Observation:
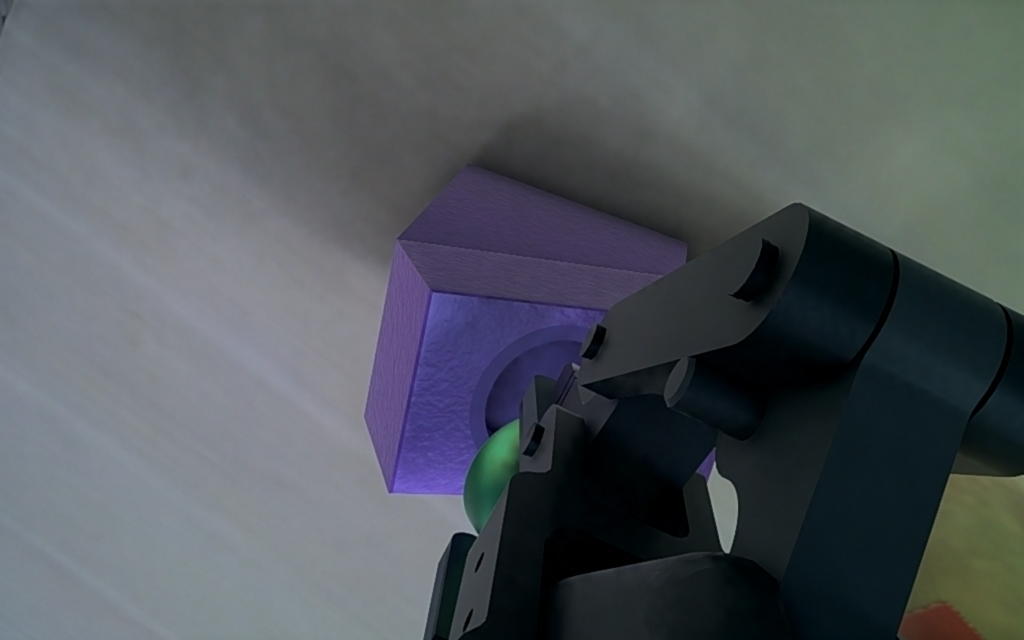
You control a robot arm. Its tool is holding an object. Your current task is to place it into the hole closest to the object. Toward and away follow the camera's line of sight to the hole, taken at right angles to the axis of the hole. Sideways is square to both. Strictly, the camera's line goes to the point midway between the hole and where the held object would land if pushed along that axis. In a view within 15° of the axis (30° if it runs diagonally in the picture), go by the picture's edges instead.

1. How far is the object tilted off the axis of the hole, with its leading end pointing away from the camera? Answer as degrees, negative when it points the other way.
-4
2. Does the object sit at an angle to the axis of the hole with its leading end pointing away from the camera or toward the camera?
Toward
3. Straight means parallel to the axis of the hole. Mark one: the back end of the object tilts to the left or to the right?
right
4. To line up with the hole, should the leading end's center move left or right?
Right
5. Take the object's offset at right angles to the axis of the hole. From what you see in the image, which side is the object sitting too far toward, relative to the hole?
The left
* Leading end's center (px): [532, 477]
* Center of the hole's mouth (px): [553, 406]
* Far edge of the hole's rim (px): [585, 453]
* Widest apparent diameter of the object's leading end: 152 px
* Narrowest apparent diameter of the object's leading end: 115 px
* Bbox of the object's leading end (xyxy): [461, 409, 599, 540]
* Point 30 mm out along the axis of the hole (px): [604, 471]
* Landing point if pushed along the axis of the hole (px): [497, 420]
